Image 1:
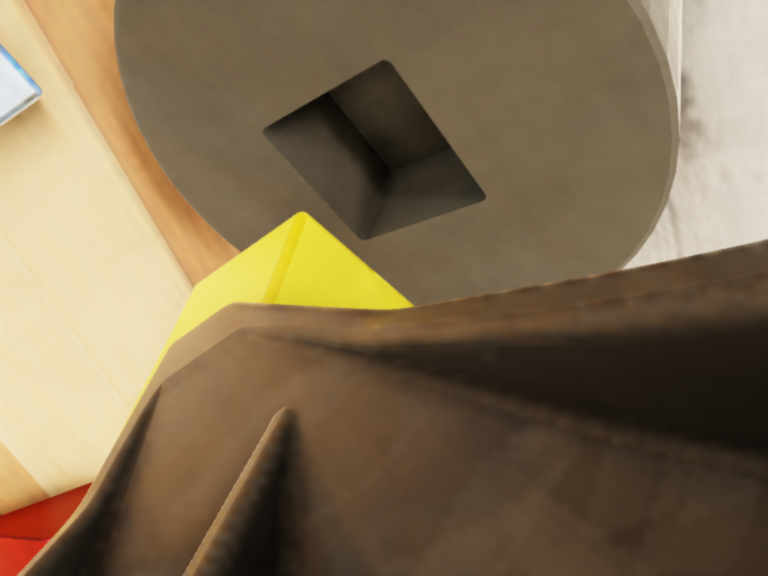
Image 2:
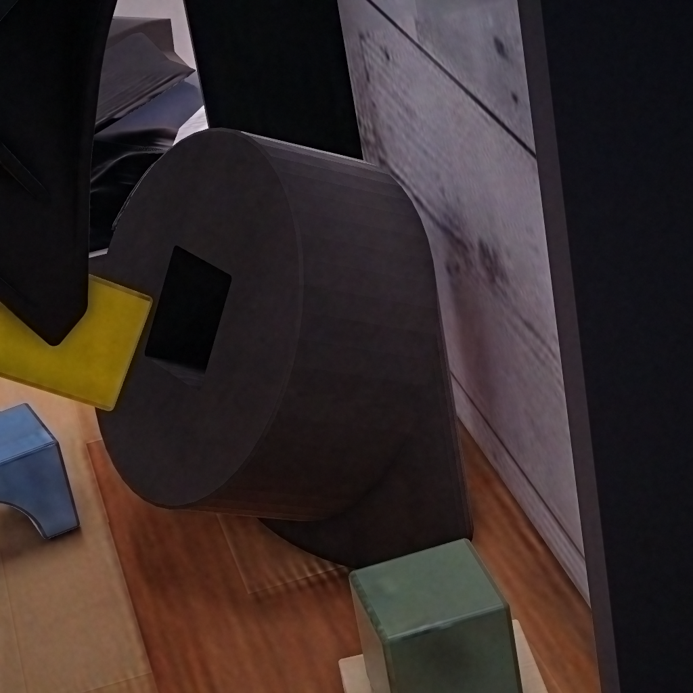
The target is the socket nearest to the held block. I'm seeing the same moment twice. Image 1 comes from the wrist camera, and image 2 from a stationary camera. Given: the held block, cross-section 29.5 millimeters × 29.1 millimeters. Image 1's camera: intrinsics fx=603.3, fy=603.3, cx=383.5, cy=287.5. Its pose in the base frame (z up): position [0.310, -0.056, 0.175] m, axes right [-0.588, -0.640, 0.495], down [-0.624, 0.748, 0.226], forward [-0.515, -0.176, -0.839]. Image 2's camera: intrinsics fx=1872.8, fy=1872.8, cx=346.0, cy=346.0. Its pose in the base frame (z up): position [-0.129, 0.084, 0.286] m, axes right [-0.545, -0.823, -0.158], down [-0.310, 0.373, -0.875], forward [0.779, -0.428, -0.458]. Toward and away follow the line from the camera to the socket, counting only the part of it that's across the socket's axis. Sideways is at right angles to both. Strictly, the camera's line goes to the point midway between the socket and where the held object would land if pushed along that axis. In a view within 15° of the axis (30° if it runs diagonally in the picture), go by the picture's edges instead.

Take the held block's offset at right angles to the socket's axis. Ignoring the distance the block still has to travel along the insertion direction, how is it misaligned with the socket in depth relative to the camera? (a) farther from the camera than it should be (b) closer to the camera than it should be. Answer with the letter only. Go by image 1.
a

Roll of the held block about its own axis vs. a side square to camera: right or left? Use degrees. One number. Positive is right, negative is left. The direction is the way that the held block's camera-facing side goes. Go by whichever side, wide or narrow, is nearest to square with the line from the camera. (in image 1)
30

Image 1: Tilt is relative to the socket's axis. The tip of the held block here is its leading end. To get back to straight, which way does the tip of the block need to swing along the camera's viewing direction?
Toward the camera

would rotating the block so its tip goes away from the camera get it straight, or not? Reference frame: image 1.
no

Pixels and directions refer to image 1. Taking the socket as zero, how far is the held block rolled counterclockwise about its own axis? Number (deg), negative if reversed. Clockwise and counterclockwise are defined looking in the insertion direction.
6

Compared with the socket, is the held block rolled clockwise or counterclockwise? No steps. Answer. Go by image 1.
counterclockwise
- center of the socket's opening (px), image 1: (372, 164)
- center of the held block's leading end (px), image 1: (311, 300)
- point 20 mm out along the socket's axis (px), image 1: (333, 244)
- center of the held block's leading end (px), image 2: (105, 343)
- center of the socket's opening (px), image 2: (186, 316)
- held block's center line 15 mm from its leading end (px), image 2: (55, 326)
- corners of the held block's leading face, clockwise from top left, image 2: (96, 276), (156, 298), (114, 413), (56, 386)
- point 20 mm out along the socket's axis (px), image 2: (119, 306)
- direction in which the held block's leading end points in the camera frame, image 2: [0.72, 0.27, 0.63]
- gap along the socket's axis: 24.7 mm
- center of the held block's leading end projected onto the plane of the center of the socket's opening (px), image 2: (189, 355)
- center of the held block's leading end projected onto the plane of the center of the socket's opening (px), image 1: (358, 201)
